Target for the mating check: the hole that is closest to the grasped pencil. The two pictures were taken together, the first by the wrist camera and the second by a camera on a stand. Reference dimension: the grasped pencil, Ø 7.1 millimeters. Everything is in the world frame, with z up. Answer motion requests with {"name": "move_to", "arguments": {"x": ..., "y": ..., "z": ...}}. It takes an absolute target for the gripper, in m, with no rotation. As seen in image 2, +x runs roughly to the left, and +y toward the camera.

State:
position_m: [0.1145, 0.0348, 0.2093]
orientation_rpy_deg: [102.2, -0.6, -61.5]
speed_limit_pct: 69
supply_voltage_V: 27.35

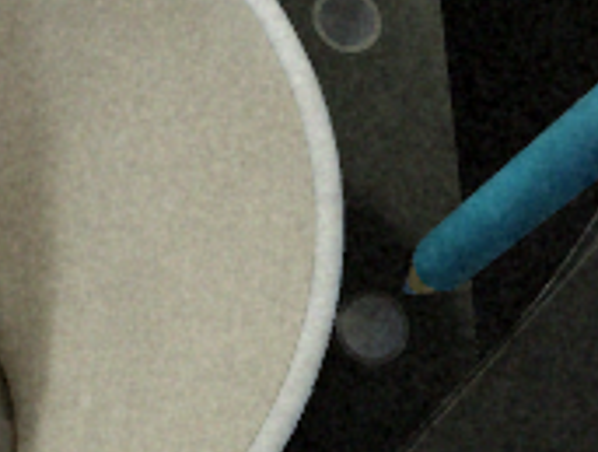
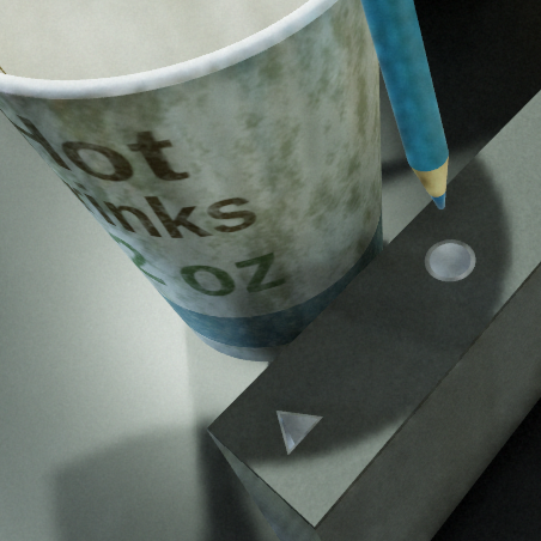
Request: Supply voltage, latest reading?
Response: 27.35 V
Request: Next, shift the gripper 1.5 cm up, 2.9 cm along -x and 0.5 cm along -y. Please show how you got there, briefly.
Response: Now at [0.1145, 0.0348, 0.2093]
Move by [-0.0290, -0.0050, 0.0150]
x: 0.1145 - 0.0290 = 0.0855
y: 0.0348 - 0.0050 = 0.0298
z: 0.2093 + 0.0150 = 0.2243
Answer: {"name": "move_to", "arguments": {"x": 0.0855, "y": 0.0298, "z": 0.2243}}
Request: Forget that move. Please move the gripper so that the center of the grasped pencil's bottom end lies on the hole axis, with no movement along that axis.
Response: {"name": "move_to", "arguments": {"x": 0.1139, "y": 0.0352, "z": 0.2093}}
